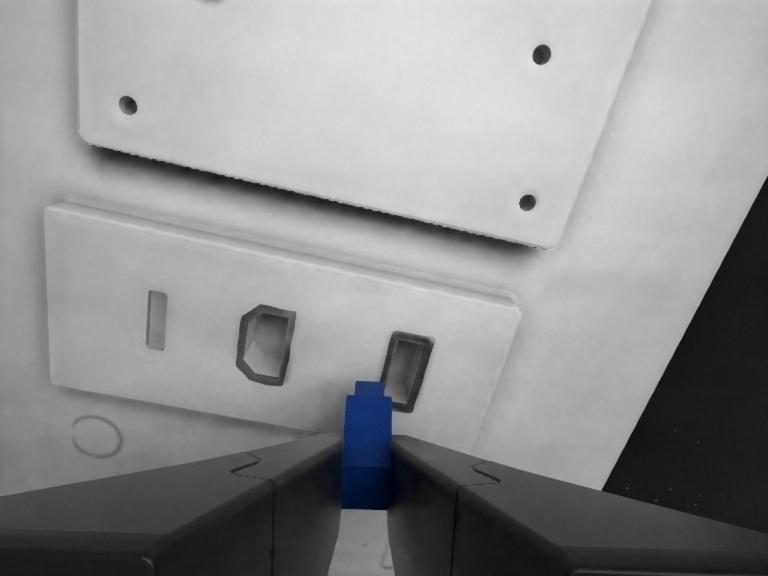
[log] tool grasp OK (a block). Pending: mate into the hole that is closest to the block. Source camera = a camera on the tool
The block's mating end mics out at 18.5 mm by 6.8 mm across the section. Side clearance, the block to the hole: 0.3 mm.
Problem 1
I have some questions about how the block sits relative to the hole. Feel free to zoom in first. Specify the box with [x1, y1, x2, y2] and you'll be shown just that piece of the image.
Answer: [190, 286, 480, 576]
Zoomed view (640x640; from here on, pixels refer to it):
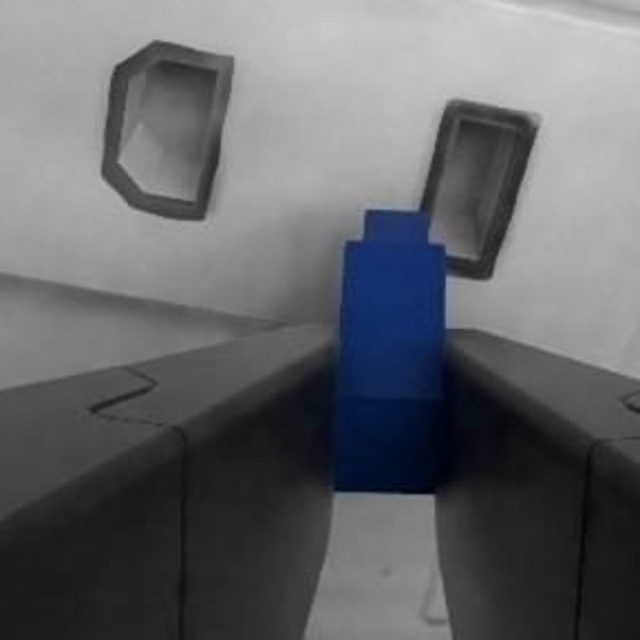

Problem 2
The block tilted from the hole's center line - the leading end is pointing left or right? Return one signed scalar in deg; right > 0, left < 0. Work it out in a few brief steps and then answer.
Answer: Leading end at (393, 285)
20 mm back along its center line: (389, 400)
If it were straight, that would be at (389, 419)
The difference has a component of 0.9 px right
At about 10.78 px/mm, that's 0.9 / 10.78 = 0.1 mm
Its rear end leans asin(0.1 / 20) = 0° that way
Answer: 0

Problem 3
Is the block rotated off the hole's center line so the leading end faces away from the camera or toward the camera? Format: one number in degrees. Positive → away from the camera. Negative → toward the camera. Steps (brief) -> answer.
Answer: If it were straight, the block would be seen about 37° from end-on
It's seen about 31° from end-on
Its rear end leans 37 - 31 = 6° toward the camera, so its leading end points away from the camera
Answer: 6

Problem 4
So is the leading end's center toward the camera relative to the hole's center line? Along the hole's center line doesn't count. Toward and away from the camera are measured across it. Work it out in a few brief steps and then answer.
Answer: Leading end at (393, 285), hole at (470, 193)
Gap along the axis ≈ 10.9 mm
Pushed straight in, it lands at (395, 229)
Its miss has a component of 33.9 px away from the camera
Scale that way ≈ 7.06 px/mm
Offset = 33.9 / 7.06 = 4.8 mm
Answer: No

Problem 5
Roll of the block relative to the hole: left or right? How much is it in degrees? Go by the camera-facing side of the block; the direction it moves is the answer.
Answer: Left, 10°

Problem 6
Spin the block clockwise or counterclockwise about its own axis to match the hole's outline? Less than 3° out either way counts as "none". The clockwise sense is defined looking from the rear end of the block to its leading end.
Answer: Clockwise

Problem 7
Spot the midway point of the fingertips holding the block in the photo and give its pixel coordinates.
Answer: (400, 363)

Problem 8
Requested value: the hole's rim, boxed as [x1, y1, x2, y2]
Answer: [421, 117, 521, 265]

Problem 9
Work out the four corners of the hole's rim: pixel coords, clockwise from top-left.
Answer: (459, 117), (521, 130), (480, 265), (421, 254)

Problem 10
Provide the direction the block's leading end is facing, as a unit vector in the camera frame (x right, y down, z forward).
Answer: [-0.01, -0.26, 0.97]
